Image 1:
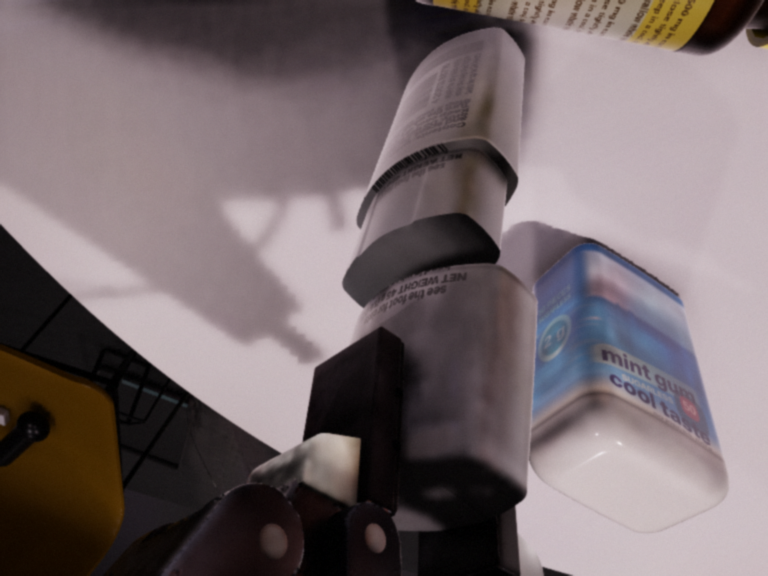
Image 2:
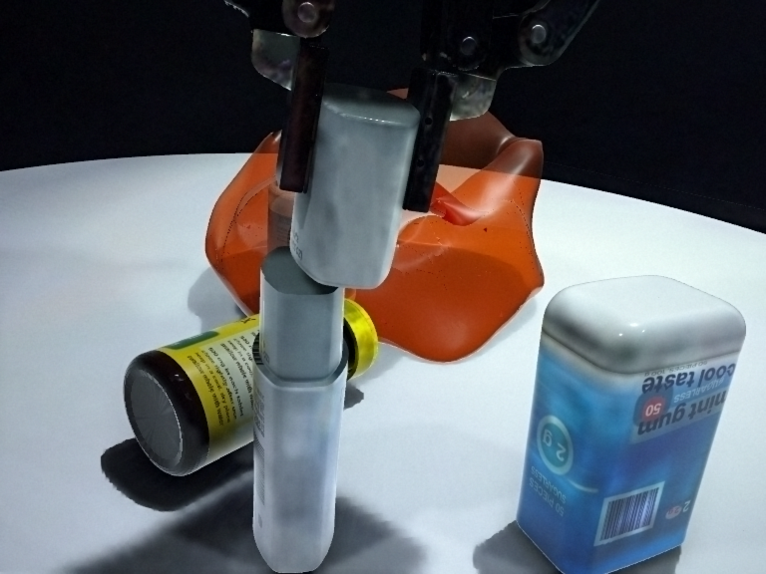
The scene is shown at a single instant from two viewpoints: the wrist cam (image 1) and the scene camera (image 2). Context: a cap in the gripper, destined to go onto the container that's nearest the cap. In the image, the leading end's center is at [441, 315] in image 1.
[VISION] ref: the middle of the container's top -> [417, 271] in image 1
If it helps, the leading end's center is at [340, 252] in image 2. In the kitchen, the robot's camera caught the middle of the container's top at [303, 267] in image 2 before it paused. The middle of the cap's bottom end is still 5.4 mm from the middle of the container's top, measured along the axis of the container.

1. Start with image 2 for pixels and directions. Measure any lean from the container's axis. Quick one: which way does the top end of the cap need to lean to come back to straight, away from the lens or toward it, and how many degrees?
Away from the lens, 4°
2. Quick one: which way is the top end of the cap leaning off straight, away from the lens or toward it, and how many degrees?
Toward the lens, 4°
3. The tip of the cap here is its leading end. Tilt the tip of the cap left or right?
Right
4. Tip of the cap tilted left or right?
Left
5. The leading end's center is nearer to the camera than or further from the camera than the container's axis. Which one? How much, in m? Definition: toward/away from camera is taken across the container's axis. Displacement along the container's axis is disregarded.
0.000 m
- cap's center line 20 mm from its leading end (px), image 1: [429, 387]
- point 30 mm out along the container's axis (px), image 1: [395, 368]
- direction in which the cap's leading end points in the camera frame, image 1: [0.18, -0.76, 0.63]
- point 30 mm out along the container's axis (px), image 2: [307, 169]
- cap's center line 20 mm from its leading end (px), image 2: [351, 189]
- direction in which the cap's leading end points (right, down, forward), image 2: [-0.18, 0.88, 0.44]
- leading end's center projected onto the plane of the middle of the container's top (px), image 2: [339, 268]
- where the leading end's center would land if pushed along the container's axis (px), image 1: [443, 300]
